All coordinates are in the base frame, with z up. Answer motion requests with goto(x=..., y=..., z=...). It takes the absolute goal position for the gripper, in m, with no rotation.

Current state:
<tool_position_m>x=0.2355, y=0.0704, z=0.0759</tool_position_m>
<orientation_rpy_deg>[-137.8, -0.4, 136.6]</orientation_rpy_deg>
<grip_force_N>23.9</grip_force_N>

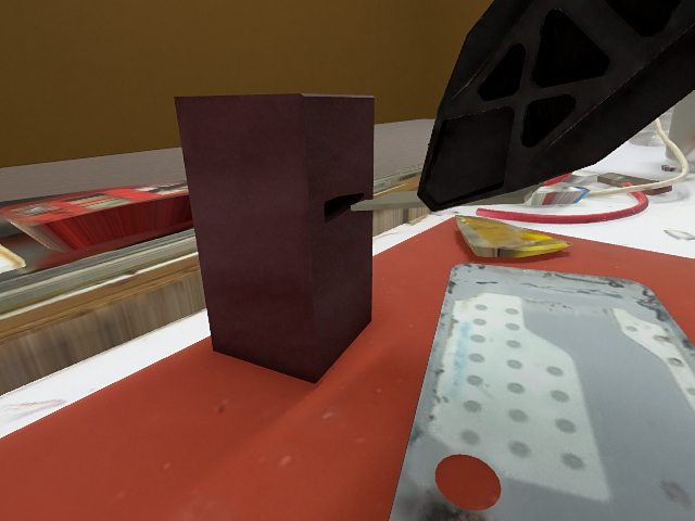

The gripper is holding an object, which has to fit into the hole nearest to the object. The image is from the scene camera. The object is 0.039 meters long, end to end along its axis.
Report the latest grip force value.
23.9 N
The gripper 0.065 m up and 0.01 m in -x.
goto(x=0.2255, y=0.0704, z=0.1409)
